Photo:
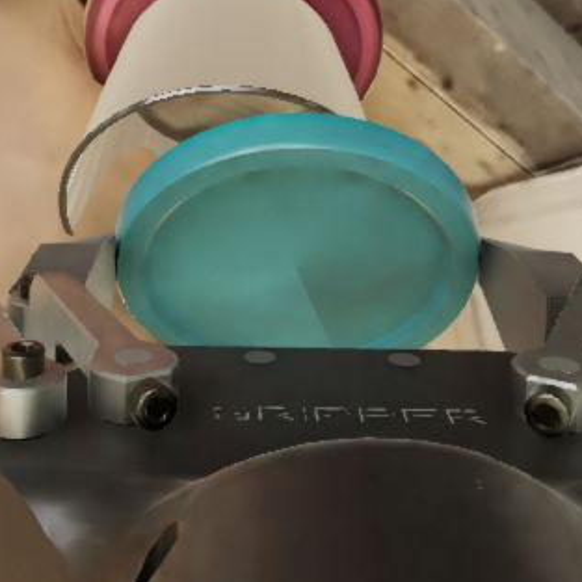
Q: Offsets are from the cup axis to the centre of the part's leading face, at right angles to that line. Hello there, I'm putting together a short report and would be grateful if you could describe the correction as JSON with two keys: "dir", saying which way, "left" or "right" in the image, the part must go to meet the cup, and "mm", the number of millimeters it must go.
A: {"dir": "left", "mm": 15.1}

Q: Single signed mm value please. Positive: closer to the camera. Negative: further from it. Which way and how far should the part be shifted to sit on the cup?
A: 6.5

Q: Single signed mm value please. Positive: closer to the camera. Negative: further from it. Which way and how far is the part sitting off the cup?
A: -6.5
